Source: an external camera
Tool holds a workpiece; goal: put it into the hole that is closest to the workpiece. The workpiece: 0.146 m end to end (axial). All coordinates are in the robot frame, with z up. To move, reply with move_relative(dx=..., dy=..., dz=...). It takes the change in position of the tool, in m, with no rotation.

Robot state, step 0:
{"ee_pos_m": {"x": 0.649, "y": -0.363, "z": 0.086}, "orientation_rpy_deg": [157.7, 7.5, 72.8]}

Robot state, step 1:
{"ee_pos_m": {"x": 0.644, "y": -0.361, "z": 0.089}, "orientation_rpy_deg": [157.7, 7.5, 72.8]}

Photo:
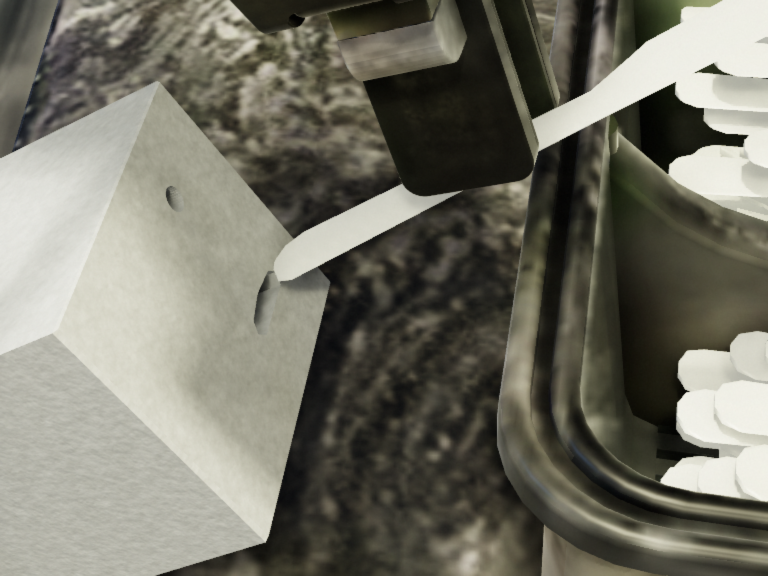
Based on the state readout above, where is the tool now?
{"x": 0.644, "y": -0.361, "z": 0.089}
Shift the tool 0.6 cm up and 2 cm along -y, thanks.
move_relative(dx=0.000, dy=-0.020, dz=0.006)
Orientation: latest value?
[157.7, 7.5, 72.8]
